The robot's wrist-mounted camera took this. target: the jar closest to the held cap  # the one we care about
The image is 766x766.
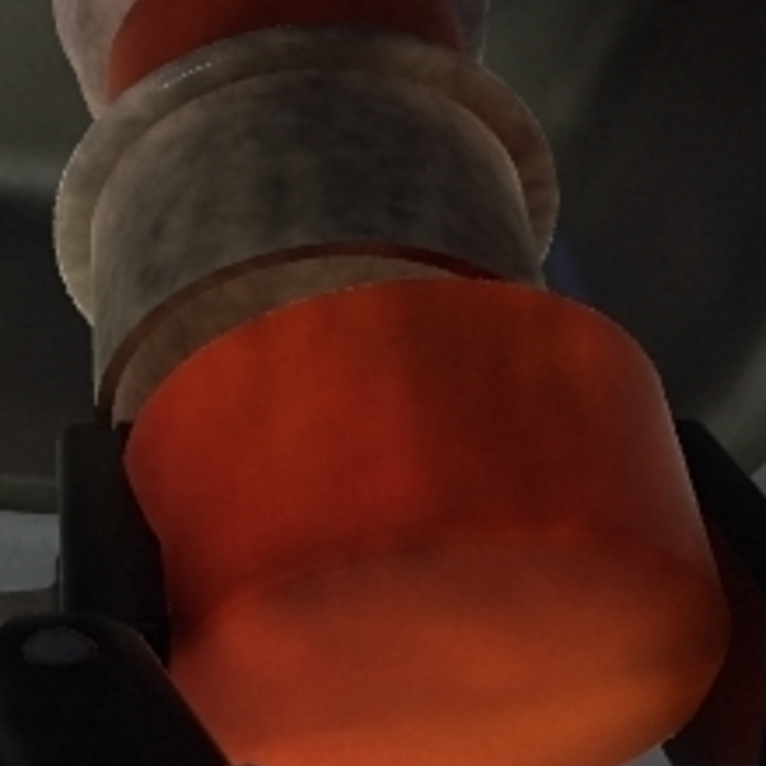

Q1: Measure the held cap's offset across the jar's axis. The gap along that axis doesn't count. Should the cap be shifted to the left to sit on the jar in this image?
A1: Yes

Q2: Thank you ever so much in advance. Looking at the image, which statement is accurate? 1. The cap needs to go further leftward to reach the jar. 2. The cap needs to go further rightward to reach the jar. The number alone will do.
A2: 1

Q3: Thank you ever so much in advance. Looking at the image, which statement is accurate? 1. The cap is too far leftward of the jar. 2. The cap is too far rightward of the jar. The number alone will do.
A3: 2

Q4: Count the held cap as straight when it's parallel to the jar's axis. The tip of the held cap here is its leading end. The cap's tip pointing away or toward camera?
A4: toward

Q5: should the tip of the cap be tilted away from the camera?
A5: yes

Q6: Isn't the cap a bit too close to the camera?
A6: No

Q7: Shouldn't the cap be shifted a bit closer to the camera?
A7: Yes

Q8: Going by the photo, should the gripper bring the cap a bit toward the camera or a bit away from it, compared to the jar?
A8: A bit toward the camera, 1.5 mm.
